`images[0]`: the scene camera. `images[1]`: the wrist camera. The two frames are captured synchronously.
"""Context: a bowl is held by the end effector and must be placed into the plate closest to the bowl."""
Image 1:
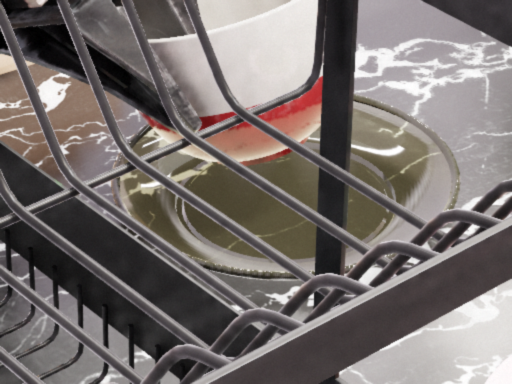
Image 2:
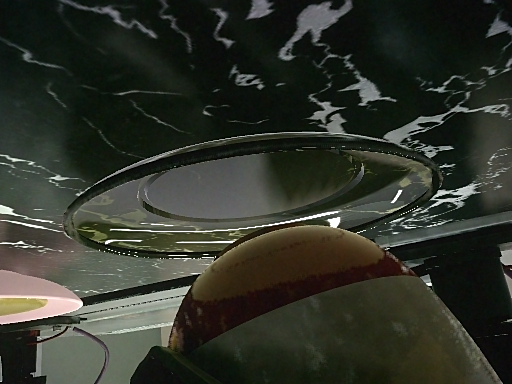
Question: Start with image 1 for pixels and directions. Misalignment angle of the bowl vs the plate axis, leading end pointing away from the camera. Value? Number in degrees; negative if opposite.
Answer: -10

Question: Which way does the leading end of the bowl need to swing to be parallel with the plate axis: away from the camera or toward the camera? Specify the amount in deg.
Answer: 10 degrees away

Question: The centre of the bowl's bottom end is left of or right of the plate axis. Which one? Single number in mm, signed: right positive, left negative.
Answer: -10
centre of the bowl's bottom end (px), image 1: (262, 143)
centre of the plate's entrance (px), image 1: (285, 172)
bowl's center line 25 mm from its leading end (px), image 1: (247, 92)
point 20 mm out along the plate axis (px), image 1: (285, 134)
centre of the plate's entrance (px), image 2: (256, 222)
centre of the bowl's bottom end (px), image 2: (264, 252)
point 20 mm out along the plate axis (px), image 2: (262, 267)
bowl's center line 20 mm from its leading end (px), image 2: (281, 298)
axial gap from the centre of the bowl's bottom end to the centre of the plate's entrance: 16 mm
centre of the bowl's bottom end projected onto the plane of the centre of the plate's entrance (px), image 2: (259, 215)
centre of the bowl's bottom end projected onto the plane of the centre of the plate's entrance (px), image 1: (262, 173)
